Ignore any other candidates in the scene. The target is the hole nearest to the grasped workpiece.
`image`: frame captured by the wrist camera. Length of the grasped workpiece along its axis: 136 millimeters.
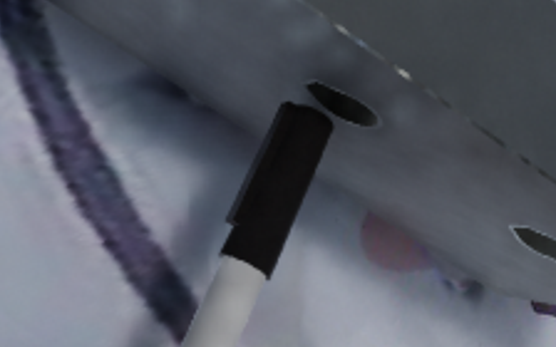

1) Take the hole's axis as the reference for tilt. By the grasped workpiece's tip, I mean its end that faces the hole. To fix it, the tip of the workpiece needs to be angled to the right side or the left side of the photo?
It needs to be angled to the right side.
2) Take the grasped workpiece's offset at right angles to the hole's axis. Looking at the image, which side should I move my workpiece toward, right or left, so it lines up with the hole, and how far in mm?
Right, 5.3 mm
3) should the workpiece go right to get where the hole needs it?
yes
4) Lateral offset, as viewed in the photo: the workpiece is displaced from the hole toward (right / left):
Left
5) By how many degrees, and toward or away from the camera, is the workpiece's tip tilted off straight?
4 degrees, away from the camera.
